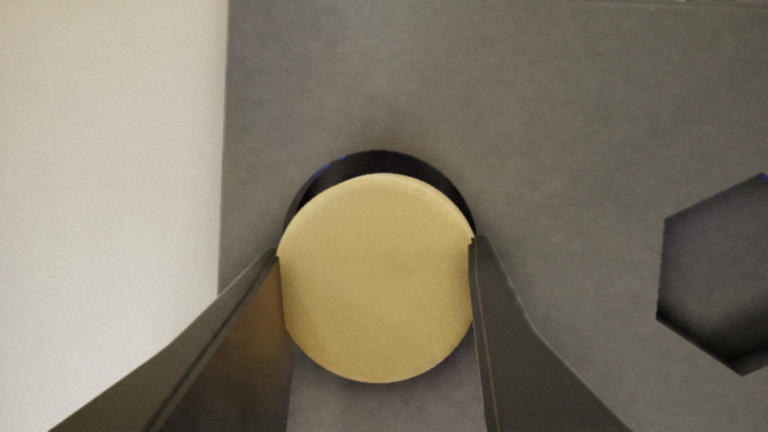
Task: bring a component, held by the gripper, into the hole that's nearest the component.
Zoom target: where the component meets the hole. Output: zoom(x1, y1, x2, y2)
zoom(200, 50, 570, 420)
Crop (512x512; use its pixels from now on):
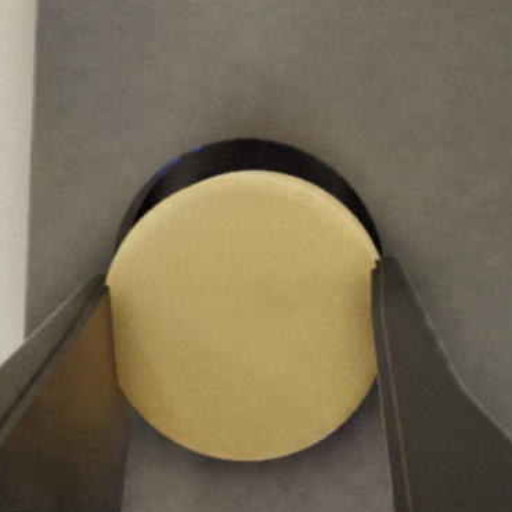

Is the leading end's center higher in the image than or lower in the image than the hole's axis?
lower

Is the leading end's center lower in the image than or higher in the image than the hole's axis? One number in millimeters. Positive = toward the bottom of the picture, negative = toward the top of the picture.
3.1

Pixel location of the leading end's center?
[255, 302]

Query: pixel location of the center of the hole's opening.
[246, 276]

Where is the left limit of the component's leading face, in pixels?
[125, 300]

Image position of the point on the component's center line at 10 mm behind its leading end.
[245, 315]

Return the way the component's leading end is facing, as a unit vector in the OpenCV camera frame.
[0.11, -0.09, 0.99]

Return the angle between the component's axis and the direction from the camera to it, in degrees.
11°

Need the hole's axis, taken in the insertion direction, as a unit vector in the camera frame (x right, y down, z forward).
[0.11, -0.10, 0.99]

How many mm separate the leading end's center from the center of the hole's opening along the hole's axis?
Hard to tell when looking along the axis: probably 0 to 3 mm. A look from the side would settle it.

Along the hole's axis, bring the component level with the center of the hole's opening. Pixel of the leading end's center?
[255, 301]
